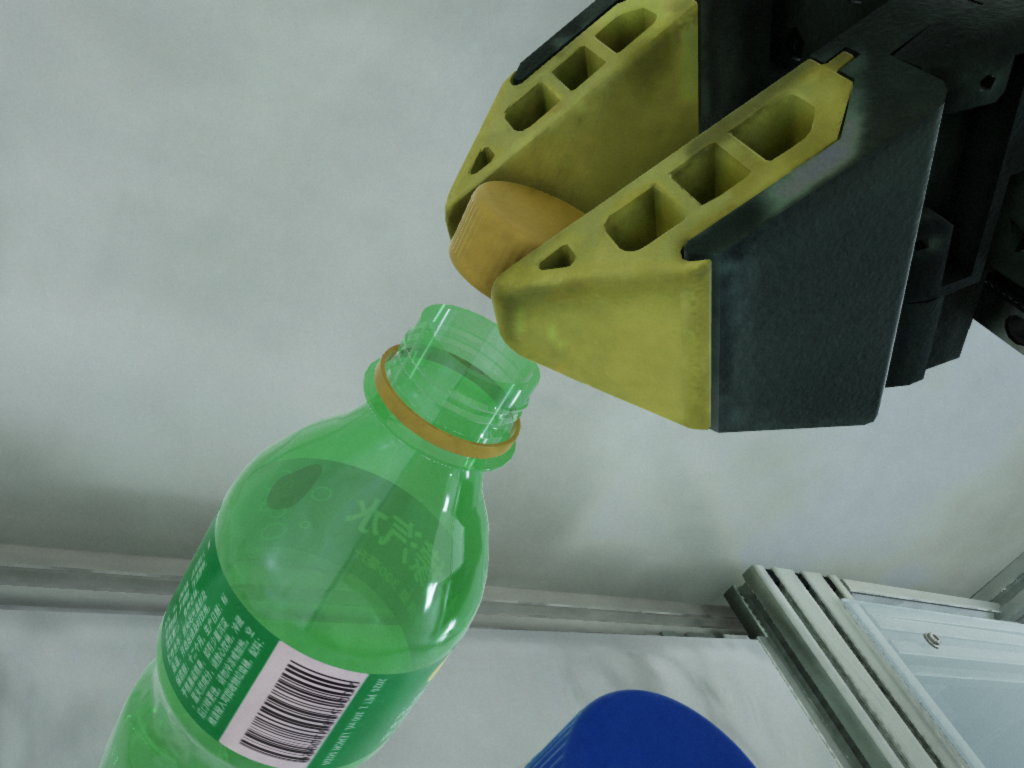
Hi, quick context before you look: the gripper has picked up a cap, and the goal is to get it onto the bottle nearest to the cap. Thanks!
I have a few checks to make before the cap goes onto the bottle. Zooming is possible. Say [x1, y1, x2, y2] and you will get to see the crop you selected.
[350, 210, 610, 470]
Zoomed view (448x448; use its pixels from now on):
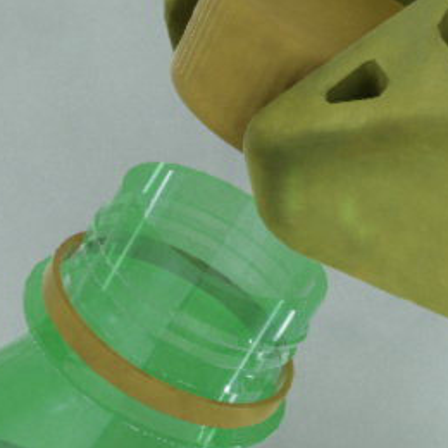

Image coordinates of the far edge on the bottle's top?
x=251, y=194

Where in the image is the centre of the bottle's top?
x=227, y=233

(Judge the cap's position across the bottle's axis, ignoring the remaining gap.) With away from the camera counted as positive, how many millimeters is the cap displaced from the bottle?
8 mm

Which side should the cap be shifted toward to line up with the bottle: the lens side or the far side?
the lens side

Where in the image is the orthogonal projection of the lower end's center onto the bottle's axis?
x=284, y=141

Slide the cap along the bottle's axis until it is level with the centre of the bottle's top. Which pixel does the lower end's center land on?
x=243, y=207

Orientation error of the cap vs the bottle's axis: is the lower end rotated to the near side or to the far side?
far side

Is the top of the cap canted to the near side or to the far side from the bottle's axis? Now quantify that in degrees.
near side, 3°

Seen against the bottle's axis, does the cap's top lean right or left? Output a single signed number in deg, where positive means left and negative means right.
+5

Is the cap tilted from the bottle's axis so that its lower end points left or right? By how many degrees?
right, 5°

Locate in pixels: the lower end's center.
x=298, y=119

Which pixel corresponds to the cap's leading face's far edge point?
x=323, y=77

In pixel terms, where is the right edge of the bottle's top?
x=327, y=294

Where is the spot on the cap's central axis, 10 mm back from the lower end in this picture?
x=337, y=39
